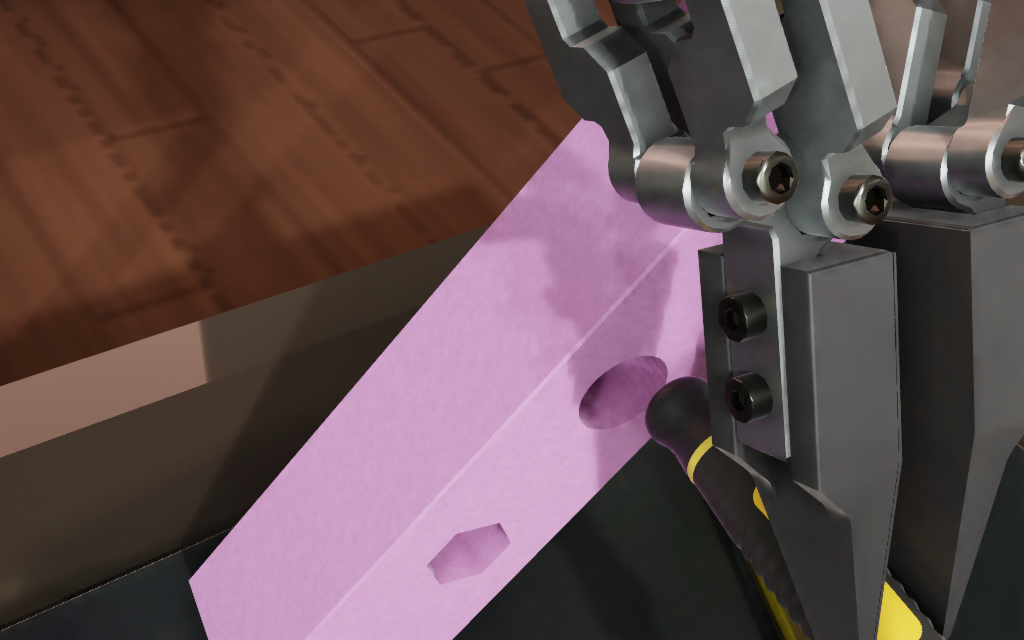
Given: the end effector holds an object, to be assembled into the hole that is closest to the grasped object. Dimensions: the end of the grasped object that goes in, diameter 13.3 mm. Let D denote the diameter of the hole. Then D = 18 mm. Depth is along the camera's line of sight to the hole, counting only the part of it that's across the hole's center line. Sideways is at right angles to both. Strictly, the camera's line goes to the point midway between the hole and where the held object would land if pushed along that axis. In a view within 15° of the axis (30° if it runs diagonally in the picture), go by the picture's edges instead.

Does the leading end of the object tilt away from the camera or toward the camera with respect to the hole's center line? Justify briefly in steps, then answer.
If it were straight, the object would be seen about 60° from end-on
It's seen about 57° from end-on
Its back end leans 60 - 57 = 3° toward the camera, so its leading end points away from the camera
Final answer: Away

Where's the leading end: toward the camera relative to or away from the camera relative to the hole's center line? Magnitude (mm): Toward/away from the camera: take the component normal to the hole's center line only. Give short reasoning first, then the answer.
Leading end at [671, 399], hole at [623, 393]
Gap along the axis ≈ 11.1 mm
Pushed straight in, it lands at [637, 354]
Its miss has a component of 23.9 px toward the camera
Scale that way ≈ 3.08 px/mm
Offset = 23.9 / 3.08 = 7.8 mm
Final answer: Toward, 7.8 mm

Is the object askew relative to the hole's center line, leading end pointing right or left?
Left

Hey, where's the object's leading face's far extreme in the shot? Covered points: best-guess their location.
[682, 415]

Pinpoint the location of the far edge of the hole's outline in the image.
[639, 414]

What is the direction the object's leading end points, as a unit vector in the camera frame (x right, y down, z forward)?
[-0.46, -0.59, 0.66]

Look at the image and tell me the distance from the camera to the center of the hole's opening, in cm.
20.3 cm

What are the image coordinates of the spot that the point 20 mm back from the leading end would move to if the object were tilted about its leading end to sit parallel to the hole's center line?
[739, 489]

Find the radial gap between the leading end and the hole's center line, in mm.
9.8 mm
